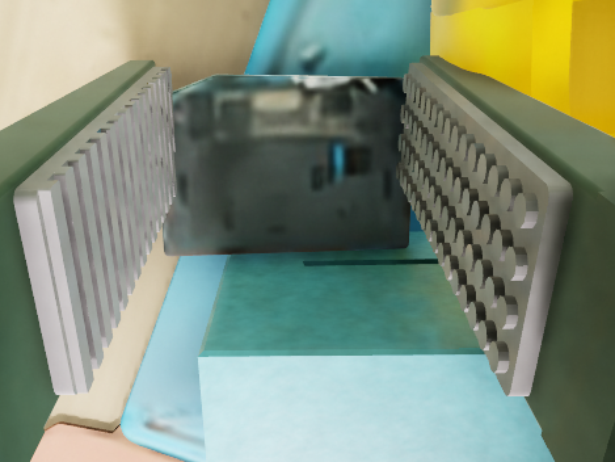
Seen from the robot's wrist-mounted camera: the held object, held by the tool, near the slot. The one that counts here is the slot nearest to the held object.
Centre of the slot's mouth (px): (434, 261)
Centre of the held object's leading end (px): (287, 252)
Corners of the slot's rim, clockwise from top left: (303, 261), (566, 256), (572, 261), (303, 266)
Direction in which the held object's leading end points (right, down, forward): [0.02, 0.96, 0.29]
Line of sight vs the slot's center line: 70.3 degrees
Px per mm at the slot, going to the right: 5.5
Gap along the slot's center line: 0.5 mm
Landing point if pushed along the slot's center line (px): (287, 254)

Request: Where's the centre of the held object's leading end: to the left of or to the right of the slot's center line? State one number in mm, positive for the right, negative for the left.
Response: -27.8

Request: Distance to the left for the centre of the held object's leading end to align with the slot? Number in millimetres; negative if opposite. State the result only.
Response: -27.8

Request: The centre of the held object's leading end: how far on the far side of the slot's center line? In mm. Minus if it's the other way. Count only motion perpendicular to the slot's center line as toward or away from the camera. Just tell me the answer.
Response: 2.4

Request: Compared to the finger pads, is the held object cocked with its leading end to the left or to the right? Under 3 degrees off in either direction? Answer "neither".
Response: neither

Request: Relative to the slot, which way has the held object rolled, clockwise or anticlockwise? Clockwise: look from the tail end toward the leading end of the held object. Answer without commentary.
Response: Anticlockwise

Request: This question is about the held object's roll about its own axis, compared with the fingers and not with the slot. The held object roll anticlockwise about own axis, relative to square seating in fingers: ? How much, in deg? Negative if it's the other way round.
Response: 6.6

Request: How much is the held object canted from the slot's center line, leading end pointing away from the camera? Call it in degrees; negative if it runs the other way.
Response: -6.1

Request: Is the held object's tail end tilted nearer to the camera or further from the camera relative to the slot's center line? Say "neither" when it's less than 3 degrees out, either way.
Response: Further
